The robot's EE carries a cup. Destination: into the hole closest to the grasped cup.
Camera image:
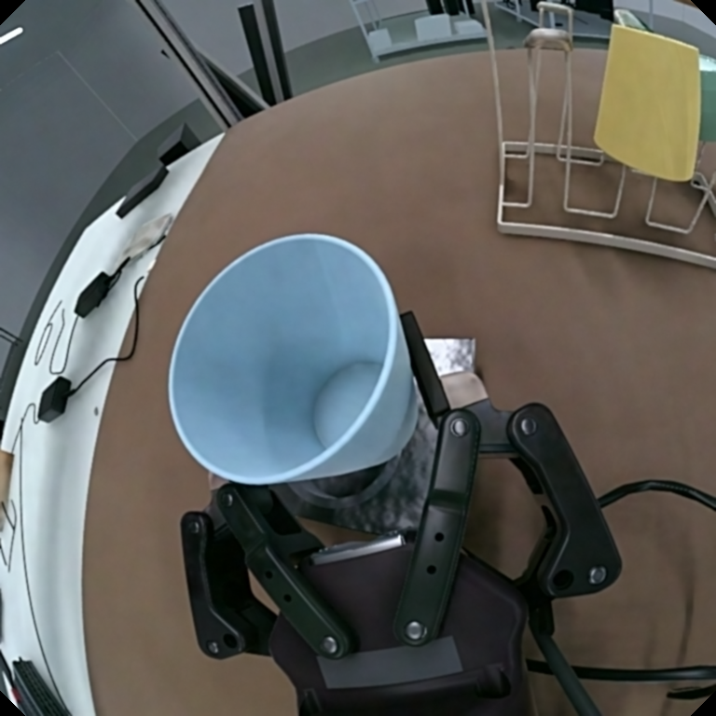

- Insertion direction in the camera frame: [0.34, 0.40, 0.85]
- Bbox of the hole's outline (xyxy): [284, 386, 391, 498]
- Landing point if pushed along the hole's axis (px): (370, 418)
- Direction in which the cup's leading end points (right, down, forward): [0.34, 0.35, 0.87]
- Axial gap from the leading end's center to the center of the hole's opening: 0.0111 m
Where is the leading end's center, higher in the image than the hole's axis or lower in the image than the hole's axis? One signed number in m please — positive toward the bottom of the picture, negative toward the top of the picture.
-0.0106
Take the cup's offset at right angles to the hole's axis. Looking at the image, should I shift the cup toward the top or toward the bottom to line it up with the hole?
Shift it toward the bottom of the image.
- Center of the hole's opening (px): (334, 440)
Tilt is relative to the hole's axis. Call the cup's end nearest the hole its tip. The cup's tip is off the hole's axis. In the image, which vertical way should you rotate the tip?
Down
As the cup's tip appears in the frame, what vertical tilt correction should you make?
Tip tilted down
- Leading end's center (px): (363, 412)
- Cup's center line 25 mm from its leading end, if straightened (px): (344, 396)
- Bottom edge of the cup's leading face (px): (364, 468)
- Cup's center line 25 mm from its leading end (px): (343, 400)
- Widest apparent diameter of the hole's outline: 114 px
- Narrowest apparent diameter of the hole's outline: 105 px
